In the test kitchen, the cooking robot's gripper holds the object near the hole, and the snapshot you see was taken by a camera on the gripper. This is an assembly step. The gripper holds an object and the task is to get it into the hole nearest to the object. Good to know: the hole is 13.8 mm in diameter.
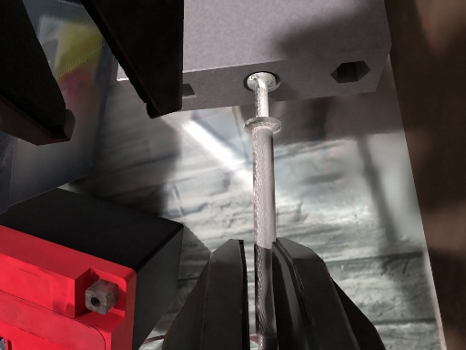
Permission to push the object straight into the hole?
Not yet. Swing the object's back end 3.6 degrees toward the camera, pivoting on its leading end. Move the object 3 mm away from the camera. Then push it straight in.
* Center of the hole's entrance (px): [261, 82]
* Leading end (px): [261, 80]
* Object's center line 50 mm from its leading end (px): [264, 219]
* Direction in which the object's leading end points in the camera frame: [0.00, -0.96, 0.26]
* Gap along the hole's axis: 1 mm
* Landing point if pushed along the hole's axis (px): [261, 77]
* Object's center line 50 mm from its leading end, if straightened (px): [265, 218]
